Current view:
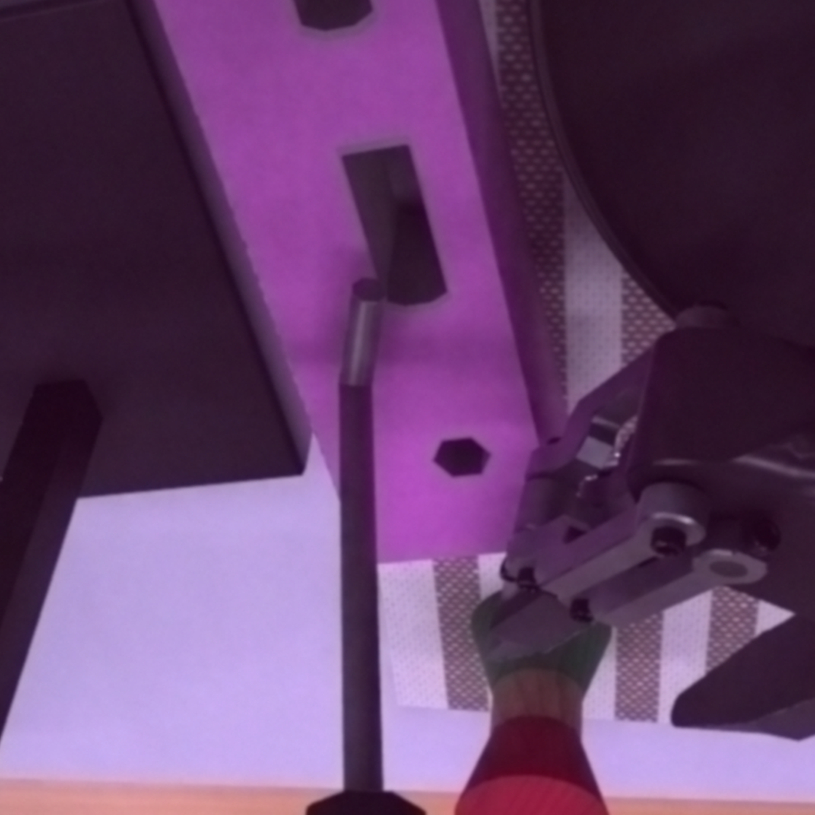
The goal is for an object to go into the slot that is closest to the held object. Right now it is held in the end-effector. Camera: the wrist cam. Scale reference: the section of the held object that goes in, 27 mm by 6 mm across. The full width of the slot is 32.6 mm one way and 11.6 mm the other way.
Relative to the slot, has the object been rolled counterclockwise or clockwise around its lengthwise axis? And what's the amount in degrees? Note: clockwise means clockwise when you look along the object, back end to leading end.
clockwise, 21 deg

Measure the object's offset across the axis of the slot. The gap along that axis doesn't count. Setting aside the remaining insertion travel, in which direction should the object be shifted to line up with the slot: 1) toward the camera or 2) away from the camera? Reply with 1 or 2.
1

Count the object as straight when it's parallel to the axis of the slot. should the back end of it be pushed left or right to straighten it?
left

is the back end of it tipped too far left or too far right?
right

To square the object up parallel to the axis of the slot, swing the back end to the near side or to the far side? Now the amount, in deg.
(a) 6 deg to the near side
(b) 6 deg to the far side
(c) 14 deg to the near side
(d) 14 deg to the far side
a

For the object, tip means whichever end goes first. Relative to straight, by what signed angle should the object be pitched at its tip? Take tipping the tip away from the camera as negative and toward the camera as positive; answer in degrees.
-6°

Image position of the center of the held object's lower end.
(361, 331)

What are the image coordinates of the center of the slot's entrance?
(397, 230)

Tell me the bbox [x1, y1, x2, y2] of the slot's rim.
[341, 144, 446, 305]

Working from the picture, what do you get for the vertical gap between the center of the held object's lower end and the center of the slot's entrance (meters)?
0.0059 m

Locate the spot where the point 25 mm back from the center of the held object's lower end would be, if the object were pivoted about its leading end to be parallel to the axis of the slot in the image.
(344, 427)

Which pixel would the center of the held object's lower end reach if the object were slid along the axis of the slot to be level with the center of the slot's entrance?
(364, 311)

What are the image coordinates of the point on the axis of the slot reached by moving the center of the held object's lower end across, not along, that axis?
(393, 251)
